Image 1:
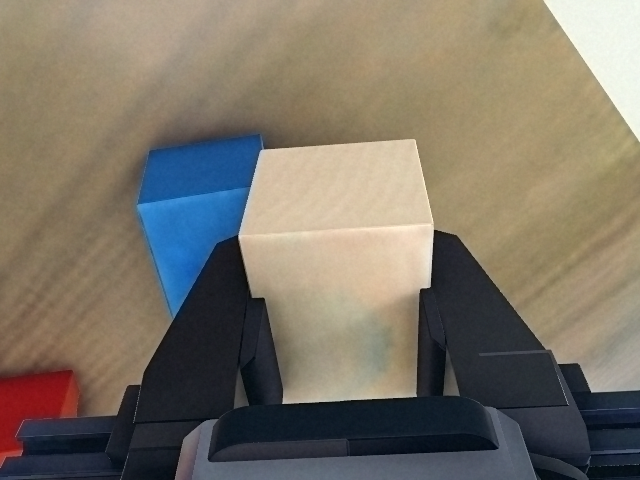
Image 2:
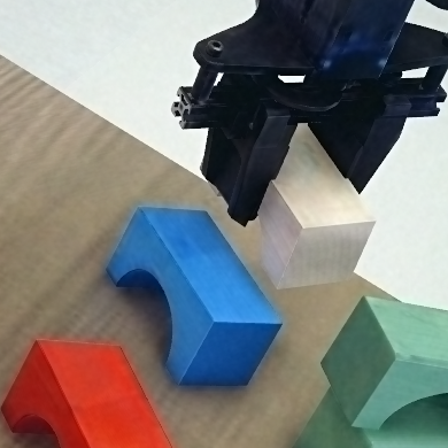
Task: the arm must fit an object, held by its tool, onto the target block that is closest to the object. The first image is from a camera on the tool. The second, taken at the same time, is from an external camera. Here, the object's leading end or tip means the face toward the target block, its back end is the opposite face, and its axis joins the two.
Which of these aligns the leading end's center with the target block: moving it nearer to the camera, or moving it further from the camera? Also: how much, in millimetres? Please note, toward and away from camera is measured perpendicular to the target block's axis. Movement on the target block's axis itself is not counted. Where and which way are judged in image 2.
Nearer, 28 mm
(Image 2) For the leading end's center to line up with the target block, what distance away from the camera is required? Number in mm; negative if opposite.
-28
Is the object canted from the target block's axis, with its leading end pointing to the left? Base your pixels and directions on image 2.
No
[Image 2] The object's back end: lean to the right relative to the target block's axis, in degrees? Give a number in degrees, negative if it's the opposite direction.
-6
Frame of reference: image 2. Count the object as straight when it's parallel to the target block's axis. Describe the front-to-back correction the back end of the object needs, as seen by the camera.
Leaning away from the camera
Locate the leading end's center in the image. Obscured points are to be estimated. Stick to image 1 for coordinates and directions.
(346, 264)
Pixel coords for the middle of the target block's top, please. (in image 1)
(227, 297)
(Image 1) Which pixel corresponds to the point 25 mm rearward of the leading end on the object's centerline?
(348, 349)
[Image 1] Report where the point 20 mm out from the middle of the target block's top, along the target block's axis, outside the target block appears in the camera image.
(230, 355)
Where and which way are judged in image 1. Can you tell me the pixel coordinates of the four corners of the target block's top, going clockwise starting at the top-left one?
(133, 204), (271, 182), (299, 369), (193, 389)
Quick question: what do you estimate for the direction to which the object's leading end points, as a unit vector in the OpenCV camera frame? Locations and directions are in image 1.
[0.02, -0.61, 0.79]
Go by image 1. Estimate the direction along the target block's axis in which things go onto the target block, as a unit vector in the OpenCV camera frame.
[-0.16, -0.55, 0.82]
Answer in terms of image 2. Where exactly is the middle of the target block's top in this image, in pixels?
(210, 263)
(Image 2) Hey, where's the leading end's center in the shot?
(273, 223)
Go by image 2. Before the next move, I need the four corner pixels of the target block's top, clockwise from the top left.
(136, 204), (206, 209), (285, 323), (213, 321)
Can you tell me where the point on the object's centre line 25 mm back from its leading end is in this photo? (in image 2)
(296, 169)
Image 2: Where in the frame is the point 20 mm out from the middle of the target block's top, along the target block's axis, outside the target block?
(235, 217)
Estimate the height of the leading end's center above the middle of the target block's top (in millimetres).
10 mm
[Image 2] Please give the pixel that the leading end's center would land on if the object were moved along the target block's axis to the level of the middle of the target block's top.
(261, 245)
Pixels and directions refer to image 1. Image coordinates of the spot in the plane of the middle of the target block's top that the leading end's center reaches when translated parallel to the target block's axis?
(338, 241)
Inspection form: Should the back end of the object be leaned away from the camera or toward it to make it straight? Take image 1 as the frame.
The back end should be leaned 3° toward the camera.
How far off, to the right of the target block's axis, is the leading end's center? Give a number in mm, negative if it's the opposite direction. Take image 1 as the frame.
29
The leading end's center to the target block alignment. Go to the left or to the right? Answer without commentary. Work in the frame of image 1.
Left
